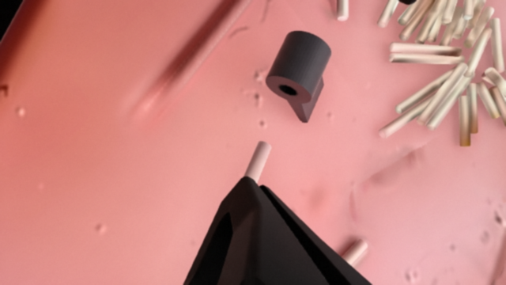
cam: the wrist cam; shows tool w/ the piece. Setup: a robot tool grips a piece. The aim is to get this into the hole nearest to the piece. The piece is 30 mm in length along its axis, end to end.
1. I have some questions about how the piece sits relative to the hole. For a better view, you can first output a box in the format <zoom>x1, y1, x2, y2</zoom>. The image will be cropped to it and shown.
<zoom>190, 70, 360, 240</zoom>
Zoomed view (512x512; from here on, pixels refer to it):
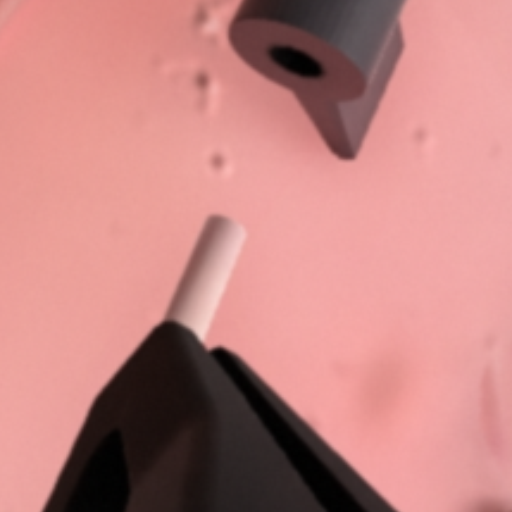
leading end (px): [227, 222]
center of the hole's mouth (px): [296, 62]
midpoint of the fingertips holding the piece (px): [167, 376]
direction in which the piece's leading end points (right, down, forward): [0.38, -0.88, 0.28]
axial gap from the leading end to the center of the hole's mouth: 28 mm
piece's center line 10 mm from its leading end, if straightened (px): [191, 301]
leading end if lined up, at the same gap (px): [209, 249]
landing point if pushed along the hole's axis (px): [322, 17]
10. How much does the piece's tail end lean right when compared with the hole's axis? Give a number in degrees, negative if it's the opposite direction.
2
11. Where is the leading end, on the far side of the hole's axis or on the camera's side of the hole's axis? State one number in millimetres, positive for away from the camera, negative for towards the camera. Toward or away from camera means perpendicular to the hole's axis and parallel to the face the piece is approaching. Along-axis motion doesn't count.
-16
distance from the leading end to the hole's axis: 16 mm
